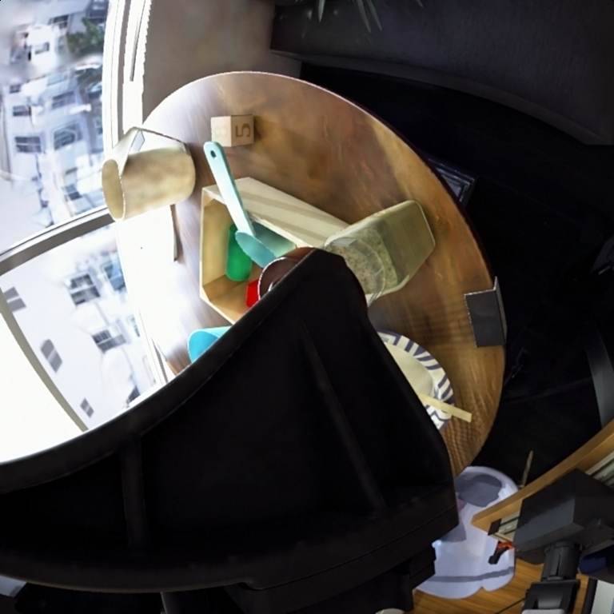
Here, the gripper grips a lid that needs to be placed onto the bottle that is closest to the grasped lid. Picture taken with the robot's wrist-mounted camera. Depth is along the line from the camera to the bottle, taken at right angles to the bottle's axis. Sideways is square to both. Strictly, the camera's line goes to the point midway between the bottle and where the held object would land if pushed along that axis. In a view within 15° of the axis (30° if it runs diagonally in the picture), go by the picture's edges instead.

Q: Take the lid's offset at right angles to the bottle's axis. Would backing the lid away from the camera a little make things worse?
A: No
